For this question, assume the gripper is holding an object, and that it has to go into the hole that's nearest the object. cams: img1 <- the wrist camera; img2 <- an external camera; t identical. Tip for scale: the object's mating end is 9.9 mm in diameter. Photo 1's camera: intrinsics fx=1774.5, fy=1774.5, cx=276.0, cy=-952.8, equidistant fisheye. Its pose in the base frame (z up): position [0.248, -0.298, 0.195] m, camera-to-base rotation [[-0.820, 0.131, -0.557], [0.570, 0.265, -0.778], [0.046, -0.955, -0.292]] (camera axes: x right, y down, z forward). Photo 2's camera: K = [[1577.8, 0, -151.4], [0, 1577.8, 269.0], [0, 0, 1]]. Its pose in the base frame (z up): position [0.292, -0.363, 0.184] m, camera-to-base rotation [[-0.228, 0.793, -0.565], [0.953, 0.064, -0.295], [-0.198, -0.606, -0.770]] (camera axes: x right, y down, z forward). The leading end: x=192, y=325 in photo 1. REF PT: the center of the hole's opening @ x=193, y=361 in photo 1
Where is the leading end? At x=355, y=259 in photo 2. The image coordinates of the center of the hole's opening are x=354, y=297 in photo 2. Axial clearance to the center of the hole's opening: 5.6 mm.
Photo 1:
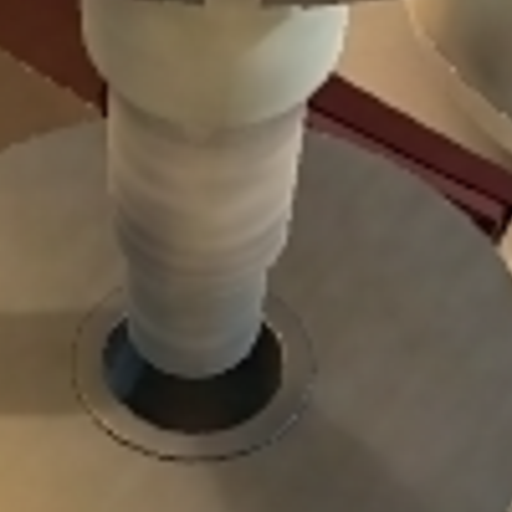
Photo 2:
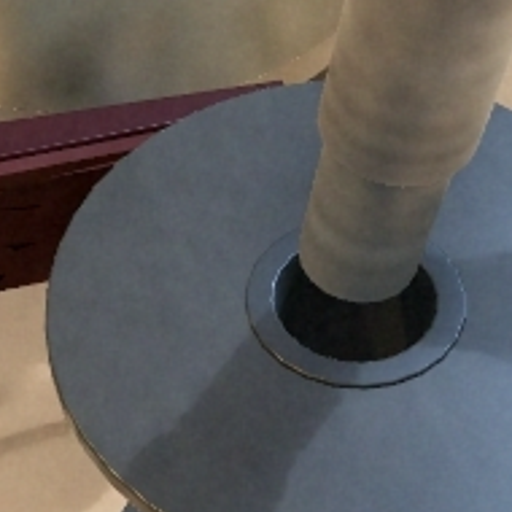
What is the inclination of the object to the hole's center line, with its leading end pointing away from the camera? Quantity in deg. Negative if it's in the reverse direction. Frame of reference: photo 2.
4

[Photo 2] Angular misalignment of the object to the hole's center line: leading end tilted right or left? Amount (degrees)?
left, 7 degrees

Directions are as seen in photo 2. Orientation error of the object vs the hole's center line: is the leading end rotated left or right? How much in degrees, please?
left, 7 degrees
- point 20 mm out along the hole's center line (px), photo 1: x=197, y=226
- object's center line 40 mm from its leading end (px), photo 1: x=210, y=64
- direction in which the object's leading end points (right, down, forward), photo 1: [-0.06, 0.91, 0.42]
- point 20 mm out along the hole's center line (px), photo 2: x=366, y=148
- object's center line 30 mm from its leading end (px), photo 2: x=427, y=27
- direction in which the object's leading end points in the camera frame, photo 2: [0.10, 0.54, 0.83]
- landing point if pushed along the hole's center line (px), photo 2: x=352, y=298
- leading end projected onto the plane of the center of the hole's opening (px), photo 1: x=191, y=360

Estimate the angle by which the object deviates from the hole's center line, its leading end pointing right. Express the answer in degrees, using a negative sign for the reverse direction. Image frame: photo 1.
-1
